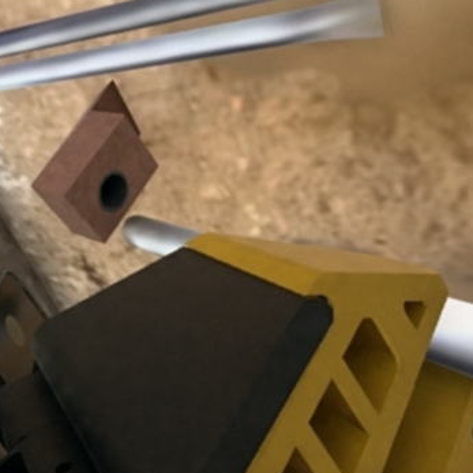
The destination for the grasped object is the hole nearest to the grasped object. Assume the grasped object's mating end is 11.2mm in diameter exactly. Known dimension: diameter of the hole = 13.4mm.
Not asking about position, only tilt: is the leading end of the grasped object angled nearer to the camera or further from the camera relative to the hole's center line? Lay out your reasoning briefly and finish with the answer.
If it were straight, the grasped object would be seen about 47° from end-on
It's seen about 26° from end-on
Its tail end leans 47 - 26 = 21° nearer to the camera, so its leading end points further from the camera
So: further
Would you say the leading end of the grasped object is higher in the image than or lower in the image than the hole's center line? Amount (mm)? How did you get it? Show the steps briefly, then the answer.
Leading end at (135,230), hole at (113,191)
Gap along the axis ≈ 13.7 mm
Pushed straight in, it lands at (110,222)
Its miss has a component of 30.7 px toward the bottom of the picture
Scale that way ≈ 2.64 px/mm
Offset = 30.7 / 2.64 = 11.6 mm
So: lower, 11.6 mm
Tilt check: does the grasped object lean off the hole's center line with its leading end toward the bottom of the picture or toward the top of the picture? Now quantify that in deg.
0°
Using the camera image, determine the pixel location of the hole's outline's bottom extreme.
(108,209)
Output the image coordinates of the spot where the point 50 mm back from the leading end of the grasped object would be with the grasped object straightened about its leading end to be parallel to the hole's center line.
(252,266)
